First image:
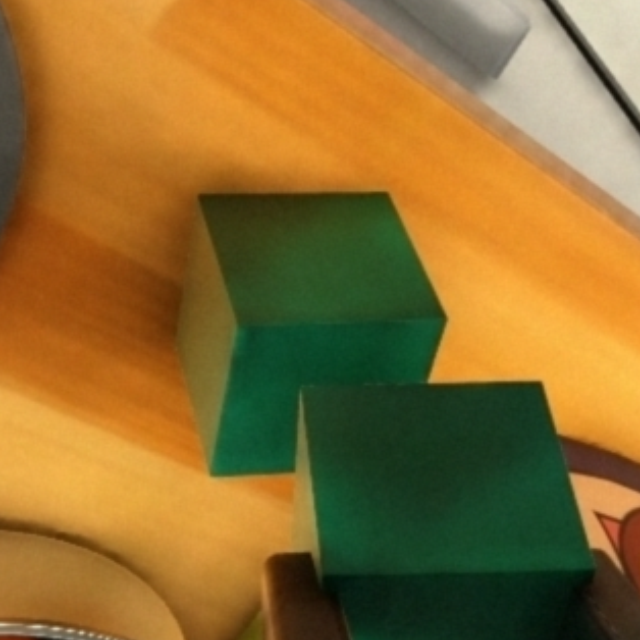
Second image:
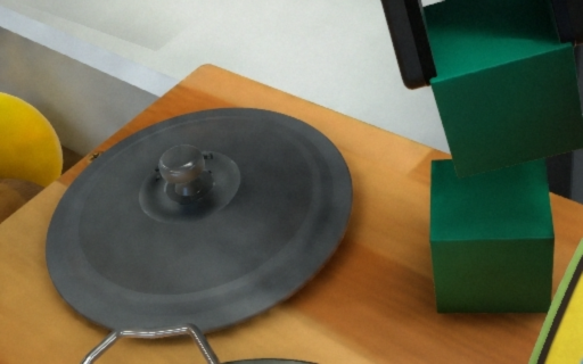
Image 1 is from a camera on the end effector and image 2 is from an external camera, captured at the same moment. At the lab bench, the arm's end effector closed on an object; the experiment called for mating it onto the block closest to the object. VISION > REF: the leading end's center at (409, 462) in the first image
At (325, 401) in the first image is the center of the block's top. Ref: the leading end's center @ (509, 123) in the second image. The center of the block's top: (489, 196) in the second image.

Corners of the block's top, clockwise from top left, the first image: (237, 324), (450, 317), (402, 469), (208, 480)
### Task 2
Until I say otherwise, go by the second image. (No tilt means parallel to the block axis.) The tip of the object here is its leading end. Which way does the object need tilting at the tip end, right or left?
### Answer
Left
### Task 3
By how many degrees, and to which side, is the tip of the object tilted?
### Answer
8.8° to the right
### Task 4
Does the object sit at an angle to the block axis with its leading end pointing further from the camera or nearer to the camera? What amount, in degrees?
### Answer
1.9 degrees further
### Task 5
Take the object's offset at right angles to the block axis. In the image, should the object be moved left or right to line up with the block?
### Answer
Left
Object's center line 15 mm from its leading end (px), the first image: (426, 554)
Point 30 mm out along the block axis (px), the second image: (486, 103)
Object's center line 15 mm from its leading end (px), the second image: (499, 75)
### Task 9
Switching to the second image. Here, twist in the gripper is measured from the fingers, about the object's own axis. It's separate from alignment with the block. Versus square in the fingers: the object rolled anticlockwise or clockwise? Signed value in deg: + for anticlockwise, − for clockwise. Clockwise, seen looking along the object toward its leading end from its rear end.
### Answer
-0.2
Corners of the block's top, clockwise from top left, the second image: (430, 158), (545, 153), (555, 238), (429, 241)
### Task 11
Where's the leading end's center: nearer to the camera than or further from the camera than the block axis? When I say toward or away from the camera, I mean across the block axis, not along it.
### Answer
Further
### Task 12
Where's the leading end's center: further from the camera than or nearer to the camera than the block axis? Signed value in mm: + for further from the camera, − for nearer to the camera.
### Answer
+6.6
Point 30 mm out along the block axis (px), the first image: (385, 567)
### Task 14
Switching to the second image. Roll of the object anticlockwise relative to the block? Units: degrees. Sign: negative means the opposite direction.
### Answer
+7.3
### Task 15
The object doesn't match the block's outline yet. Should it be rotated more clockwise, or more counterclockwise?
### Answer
It should be rotated more clockwise.
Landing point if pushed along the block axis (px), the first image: (371, 366)
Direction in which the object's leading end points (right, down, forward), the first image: [-0.03, -0.72, 0.70]
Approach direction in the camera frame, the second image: [0.17, 0.71, 0.68]
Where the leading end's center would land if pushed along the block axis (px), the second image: (509, 177)
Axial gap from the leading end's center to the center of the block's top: 18.3 mm
